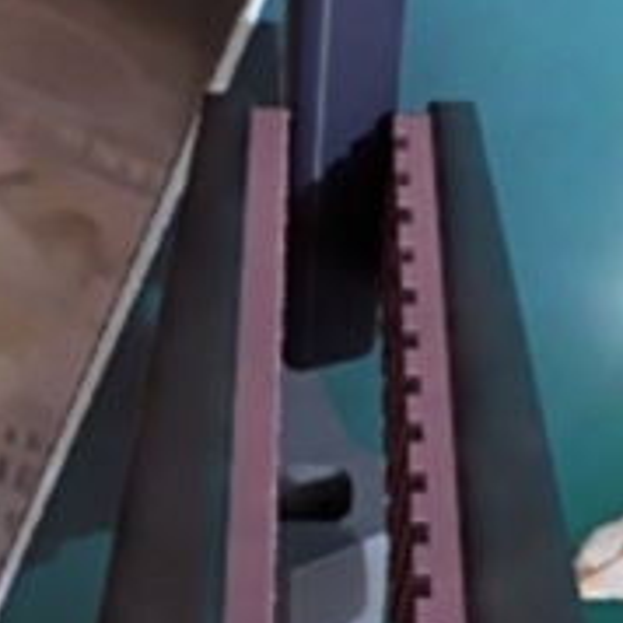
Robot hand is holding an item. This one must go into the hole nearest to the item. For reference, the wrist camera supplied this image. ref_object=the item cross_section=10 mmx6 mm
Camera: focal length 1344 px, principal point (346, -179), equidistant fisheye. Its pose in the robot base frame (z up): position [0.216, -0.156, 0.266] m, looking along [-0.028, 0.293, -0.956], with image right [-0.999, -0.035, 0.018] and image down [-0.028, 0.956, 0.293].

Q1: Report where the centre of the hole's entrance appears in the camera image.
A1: (292, 492)

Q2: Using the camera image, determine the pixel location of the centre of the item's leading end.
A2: (323, 355)

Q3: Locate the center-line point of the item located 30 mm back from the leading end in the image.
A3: (339, 98)

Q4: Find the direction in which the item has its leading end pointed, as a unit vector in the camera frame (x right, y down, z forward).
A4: [-0.06, 0.95, 0.32]

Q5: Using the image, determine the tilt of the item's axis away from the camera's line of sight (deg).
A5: 49 degrees

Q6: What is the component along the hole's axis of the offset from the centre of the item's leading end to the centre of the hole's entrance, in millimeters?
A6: 20.1 mm

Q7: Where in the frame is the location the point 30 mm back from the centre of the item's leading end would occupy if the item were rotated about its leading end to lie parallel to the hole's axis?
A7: (332, 93)

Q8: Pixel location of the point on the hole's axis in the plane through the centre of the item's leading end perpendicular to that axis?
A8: (295, 353)

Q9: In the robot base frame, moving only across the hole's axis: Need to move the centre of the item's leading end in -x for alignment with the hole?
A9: no

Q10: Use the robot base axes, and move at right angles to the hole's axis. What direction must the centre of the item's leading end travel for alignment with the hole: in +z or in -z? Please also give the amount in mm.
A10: -z, 0.2 mm

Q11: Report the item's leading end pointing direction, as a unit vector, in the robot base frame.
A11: [0.02, 1.00, -0.03]

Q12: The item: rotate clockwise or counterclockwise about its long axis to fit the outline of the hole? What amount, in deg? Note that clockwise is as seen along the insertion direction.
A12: clockwise, 22 degrees

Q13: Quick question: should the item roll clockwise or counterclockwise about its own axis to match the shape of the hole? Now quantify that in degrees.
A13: clockwise, 22 degrees

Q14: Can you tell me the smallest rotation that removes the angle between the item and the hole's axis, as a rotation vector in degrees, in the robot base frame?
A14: [2, 0, 1]

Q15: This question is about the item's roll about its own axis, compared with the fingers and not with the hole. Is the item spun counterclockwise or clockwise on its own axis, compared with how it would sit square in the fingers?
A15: counterclockwise
